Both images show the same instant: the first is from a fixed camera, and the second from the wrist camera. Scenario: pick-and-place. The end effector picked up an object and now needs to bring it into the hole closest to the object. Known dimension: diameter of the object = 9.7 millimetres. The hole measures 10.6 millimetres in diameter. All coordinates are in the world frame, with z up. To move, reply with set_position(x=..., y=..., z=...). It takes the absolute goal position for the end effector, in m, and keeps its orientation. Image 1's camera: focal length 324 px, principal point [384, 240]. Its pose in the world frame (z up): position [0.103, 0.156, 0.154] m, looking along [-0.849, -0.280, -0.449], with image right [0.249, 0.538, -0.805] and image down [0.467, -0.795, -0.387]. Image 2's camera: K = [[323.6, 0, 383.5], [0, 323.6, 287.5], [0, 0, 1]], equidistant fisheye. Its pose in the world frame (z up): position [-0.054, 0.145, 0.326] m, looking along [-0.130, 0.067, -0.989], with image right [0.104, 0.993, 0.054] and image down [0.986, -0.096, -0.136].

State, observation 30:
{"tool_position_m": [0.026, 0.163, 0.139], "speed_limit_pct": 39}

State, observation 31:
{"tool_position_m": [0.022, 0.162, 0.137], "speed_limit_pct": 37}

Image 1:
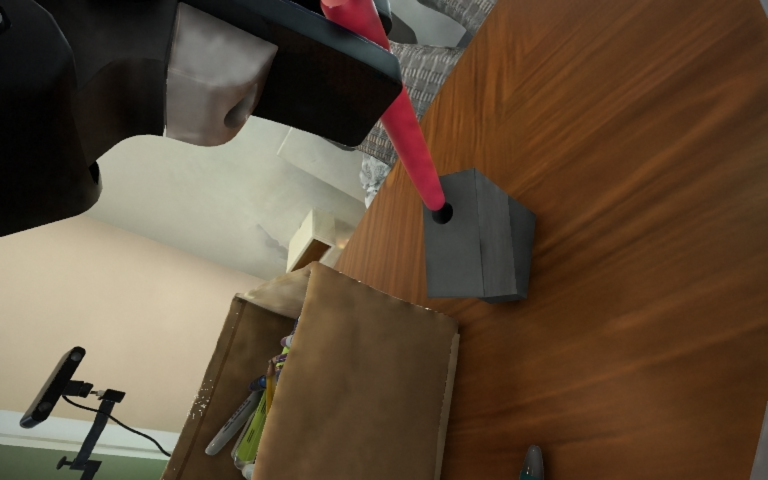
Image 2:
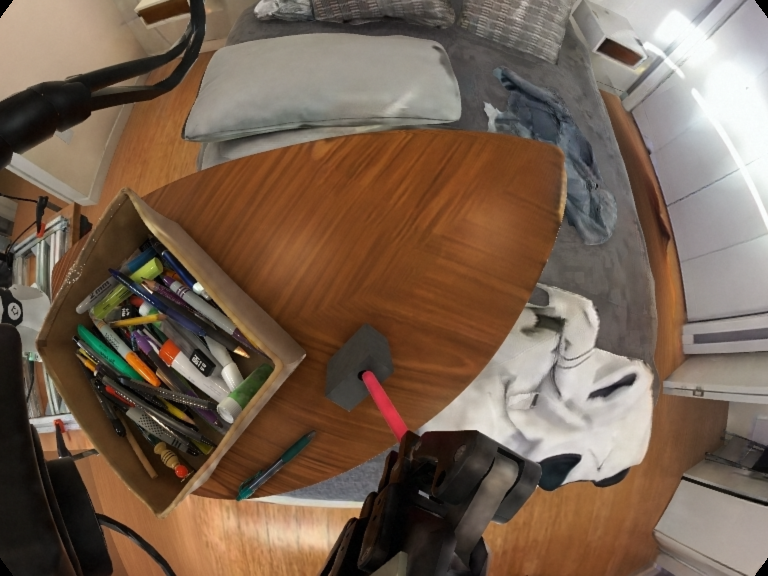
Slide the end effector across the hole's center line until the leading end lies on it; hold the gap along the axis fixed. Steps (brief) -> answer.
Now at [0.022, 0.162, 0.137]
Move by [0.003, -0.002, -0.002]
x: 0.022 + 0.003 = 0.025
y: 0.162 - 0.002 = 0.160
z: 0.137 - 0.002 = 0.135
=> set_position(x=0.025, y=0.160, z=0.135)

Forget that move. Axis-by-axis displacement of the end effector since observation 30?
[-0.004, -0.001, -0.002]

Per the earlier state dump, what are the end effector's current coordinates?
[0.022, 0.162, 0.137]

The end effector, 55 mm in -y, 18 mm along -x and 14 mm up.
set_position(x=0.004, y=0.107, z=0.151)
